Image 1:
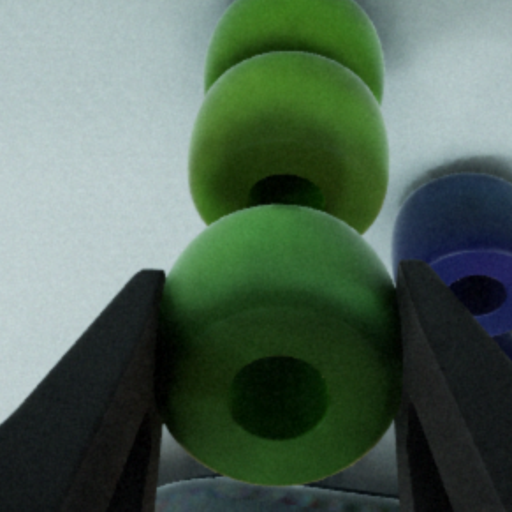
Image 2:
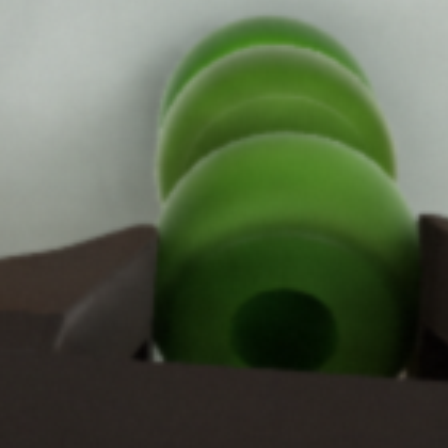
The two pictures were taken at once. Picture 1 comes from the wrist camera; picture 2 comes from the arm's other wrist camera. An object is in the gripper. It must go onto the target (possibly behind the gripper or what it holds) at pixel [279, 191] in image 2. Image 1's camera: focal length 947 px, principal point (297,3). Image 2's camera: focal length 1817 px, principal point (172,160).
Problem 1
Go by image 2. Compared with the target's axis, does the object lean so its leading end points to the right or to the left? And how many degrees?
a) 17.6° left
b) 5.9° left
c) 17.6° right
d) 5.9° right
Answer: d

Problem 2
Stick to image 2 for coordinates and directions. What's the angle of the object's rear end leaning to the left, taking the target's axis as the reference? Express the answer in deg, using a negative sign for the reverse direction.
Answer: 5.9

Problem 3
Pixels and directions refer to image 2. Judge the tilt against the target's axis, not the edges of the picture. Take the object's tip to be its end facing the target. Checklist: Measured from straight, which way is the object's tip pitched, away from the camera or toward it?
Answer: The tip is pitched 14.2° toward the camera.
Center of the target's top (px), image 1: (285,203)
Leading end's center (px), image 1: (278,291)
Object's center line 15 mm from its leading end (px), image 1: (278,375)
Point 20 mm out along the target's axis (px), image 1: (277,328)
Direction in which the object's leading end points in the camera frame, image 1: [-0.02, -0.32, 0.95]
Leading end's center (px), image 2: (287,230)
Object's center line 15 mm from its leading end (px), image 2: (284,313)
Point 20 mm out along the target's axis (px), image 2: (288,249)
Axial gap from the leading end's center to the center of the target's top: 14 mm
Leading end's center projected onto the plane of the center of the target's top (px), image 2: (281,189)
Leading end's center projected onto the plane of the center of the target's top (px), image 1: (284,204)
